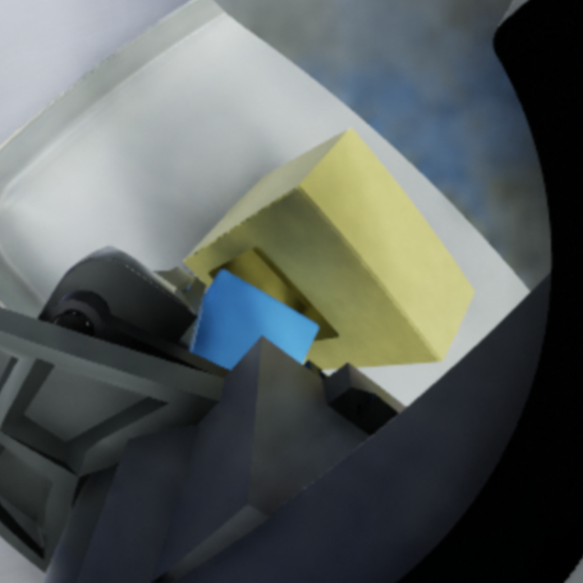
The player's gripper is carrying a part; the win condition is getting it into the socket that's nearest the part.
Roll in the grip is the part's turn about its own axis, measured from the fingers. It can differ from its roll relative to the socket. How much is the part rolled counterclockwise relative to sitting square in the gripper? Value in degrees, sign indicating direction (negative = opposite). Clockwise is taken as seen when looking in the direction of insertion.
13
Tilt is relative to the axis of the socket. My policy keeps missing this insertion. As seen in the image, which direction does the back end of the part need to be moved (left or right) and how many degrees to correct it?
Left, 8 degrees
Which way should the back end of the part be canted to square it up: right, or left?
It should be canted left.
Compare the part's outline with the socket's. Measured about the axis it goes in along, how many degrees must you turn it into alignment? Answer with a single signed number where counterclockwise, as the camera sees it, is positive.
-19 degrees
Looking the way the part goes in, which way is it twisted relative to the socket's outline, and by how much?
Counterclockwise, 19°
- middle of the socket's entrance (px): x=269, y=302
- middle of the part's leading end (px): x=258, y=315
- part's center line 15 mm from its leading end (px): x=239, y=349
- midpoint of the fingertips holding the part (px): x=239, y=345
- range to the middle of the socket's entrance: 17.2 cm
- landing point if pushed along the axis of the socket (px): x=268, y=301
